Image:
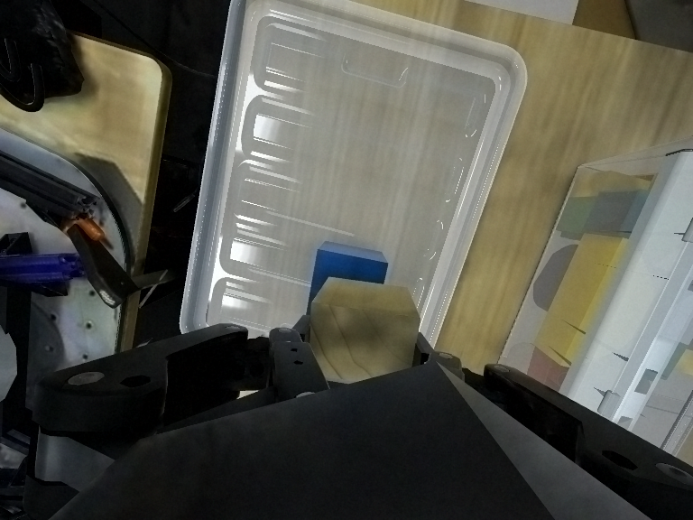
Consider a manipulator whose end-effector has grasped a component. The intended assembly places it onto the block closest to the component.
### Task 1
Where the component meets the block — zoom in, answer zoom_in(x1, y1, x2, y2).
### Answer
zoom_in(250, 190, 460, 400)
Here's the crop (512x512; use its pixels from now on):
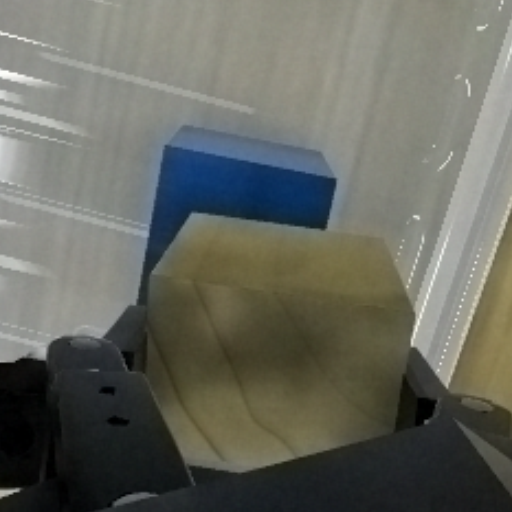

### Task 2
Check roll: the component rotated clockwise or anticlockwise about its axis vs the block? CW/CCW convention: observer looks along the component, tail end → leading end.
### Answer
Anticlockwise

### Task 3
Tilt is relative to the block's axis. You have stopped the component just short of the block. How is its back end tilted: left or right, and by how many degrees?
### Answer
Left, 4°

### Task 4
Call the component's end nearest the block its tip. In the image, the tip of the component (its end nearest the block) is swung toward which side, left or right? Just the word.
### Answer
right

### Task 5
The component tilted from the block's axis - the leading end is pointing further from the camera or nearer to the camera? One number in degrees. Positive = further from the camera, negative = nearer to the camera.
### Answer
0

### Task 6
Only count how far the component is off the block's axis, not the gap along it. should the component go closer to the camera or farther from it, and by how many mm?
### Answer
closer to the camera, 12.0 mm
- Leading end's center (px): (274, 318)
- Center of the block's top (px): (234, 245)
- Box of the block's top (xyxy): [134, 143, 338, 342]
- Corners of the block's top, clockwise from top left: (163, 143), (338, 178), (301, 342), (134, 309)
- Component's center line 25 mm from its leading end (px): (270, 360)
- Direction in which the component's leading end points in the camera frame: [0.10, -0.18, 0.98]
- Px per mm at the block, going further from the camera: 3.2
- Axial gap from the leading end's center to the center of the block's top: 26.3 mm
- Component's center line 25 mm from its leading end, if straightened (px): (277, 361)
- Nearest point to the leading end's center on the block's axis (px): (231, 274)
